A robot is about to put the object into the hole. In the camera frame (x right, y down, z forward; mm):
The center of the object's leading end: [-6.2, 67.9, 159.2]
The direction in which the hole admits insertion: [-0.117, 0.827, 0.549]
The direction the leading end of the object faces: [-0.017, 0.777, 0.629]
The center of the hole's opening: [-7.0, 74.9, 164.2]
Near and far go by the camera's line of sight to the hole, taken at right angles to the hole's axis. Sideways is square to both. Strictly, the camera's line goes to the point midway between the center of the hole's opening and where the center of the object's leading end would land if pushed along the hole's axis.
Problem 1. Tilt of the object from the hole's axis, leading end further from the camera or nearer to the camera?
further
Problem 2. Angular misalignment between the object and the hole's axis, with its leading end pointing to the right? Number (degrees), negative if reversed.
5
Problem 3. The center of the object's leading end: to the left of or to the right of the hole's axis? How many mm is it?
0 mm
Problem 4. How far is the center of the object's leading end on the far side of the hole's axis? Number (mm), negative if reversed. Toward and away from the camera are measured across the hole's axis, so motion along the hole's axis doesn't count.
0
